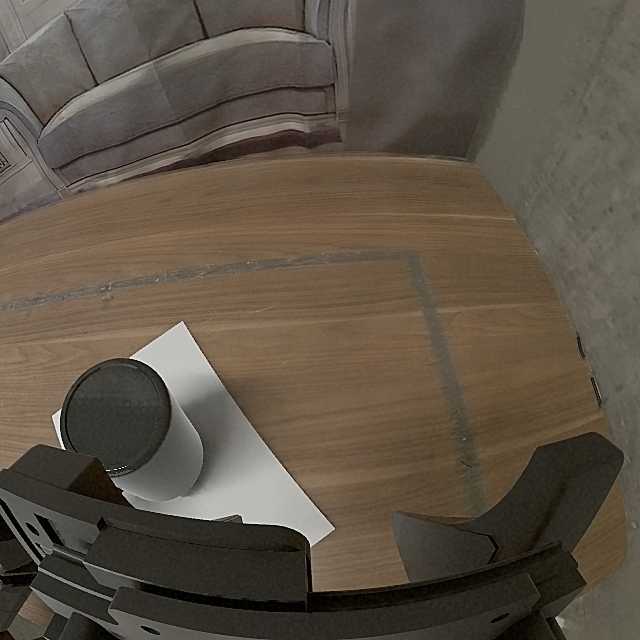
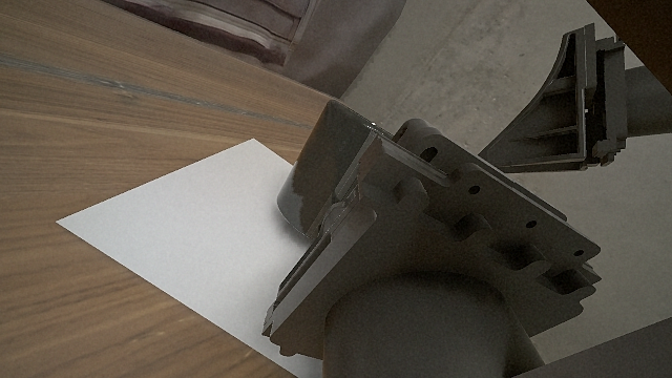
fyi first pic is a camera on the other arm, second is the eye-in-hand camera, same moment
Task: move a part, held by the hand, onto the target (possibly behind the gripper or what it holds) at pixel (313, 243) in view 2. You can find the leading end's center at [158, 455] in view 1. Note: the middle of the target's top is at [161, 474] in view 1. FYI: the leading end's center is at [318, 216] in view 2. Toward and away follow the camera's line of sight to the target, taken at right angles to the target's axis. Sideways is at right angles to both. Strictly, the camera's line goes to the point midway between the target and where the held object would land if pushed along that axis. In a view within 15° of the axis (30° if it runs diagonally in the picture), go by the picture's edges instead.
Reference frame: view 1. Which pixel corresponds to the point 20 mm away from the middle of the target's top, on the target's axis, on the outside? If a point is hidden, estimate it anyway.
[152, 472]
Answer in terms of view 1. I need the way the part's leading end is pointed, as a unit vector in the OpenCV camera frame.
[-0.10, 0.63, 0.77]
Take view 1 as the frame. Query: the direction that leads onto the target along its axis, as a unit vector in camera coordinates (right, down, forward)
[-0.01, 0.50, 0.86]
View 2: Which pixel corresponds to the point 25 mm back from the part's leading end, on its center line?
[330, 197]
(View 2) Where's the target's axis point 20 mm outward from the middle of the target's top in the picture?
[323, 231]
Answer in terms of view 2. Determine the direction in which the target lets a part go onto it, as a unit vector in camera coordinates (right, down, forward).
[-0.53, 0.71, 0.46]
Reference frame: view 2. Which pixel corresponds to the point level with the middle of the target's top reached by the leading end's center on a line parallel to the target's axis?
[308, 229]
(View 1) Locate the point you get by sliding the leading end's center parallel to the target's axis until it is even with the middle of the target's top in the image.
[166, 457]
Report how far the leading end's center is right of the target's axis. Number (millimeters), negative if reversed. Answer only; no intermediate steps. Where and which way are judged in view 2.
-13
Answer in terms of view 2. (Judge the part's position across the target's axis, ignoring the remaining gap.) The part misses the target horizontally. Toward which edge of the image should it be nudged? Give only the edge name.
right
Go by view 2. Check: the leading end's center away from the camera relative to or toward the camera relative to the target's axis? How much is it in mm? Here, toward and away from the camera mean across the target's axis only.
14 mm away
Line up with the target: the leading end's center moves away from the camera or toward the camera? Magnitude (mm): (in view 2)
14 mm toward
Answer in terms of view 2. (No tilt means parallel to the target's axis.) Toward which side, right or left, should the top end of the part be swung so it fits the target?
right
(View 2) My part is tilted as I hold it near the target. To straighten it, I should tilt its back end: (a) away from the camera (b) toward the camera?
b
